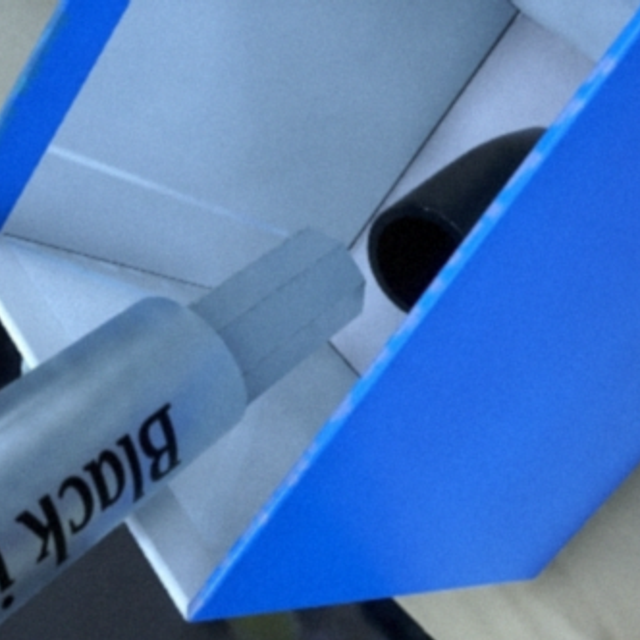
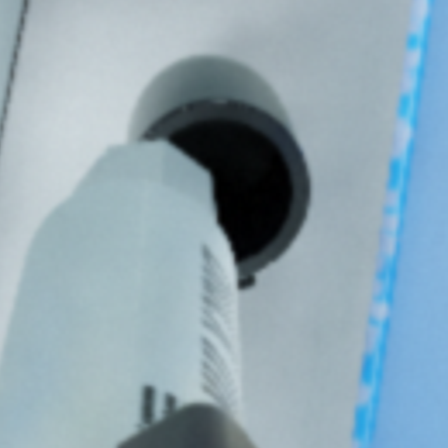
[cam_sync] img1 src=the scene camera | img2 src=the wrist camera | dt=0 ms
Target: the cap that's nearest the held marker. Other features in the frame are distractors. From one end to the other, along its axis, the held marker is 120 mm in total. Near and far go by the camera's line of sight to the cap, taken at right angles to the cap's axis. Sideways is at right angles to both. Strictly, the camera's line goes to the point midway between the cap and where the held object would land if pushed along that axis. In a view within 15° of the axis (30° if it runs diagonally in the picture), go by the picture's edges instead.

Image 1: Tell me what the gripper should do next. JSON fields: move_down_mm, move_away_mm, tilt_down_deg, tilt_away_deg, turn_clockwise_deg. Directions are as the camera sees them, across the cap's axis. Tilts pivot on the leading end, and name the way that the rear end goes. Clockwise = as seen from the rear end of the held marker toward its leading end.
{"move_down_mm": 8.6, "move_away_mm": -1.8, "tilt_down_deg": 1, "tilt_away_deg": -3, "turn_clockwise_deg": 0}
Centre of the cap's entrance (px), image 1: (422, 266)
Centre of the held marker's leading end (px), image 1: (324, 275)
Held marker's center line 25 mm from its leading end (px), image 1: (213, 358)
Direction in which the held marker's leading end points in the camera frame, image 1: [0.54, -0.53, 0.65]
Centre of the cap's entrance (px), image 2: (217, 192)
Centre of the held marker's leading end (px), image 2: (145, 209)
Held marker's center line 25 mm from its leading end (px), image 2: (137, 281)
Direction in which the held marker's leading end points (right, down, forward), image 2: [0.00, -0.26, 0.97]
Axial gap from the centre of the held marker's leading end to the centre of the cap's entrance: 17.0 mm
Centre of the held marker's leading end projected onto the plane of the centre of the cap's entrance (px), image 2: (145, 173)
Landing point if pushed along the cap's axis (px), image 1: (383, 230)

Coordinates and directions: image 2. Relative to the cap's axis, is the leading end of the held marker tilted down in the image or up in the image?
Up

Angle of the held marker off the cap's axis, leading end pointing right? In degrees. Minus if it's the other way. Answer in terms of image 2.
2
